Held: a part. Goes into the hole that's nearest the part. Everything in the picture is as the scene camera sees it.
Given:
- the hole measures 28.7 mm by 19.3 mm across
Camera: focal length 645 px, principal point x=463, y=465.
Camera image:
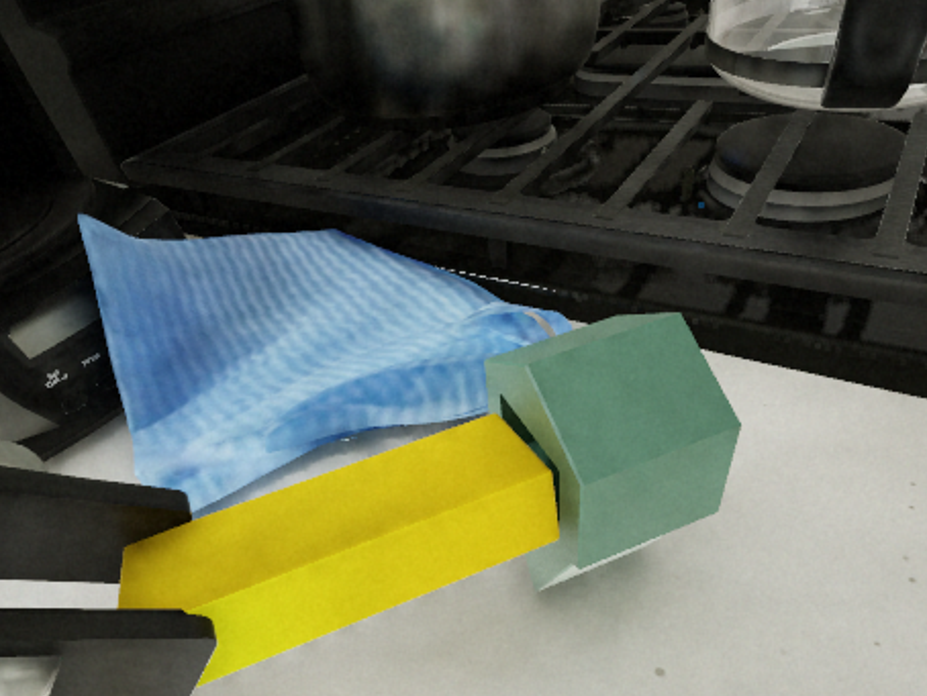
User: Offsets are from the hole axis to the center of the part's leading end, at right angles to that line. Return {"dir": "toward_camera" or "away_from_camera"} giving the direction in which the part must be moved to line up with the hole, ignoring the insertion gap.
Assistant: {"dir": "away_from_camera"}

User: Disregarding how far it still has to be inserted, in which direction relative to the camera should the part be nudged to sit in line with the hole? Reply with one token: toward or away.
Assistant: away

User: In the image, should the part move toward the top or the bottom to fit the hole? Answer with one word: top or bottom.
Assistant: top

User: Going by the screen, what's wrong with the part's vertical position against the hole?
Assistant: It's low
